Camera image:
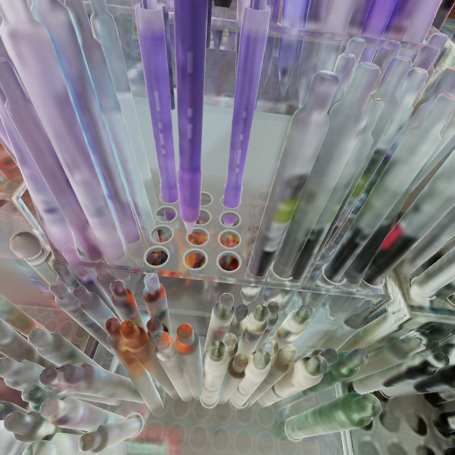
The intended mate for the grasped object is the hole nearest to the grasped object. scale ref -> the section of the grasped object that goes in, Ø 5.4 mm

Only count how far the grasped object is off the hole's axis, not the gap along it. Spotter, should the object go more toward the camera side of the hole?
Yes

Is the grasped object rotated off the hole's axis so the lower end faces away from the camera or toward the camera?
toward

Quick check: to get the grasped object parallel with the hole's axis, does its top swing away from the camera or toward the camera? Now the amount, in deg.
4° toward

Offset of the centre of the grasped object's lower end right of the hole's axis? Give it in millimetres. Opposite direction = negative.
-4.5

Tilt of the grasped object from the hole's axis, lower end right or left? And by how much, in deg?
1° left

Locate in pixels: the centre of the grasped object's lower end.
[189, 234]

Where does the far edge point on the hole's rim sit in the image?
[197, 228]

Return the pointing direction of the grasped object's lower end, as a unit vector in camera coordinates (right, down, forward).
[-0.10, 0.68, 0.73]

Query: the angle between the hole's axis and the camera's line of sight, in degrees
36

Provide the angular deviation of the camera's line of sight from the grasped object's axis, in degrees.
41

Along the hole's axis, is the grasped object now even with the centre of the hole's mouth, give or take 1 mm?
yes

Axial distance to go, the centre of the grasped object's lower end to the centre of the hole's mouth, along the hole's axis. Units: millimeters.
0.6 mm

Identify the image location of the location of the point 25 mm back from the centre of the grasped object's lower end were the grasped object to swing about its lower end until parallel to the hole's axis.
[188, 204]

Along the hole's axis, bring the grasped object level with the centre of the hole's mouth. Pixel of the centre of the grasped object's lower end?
[189, 234]

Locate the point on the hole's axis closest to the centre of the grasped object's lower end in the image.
[197, 235]

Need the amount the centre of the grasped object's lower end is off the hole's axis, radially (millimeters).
4.7

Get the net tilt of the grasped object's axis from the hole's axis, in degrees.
5
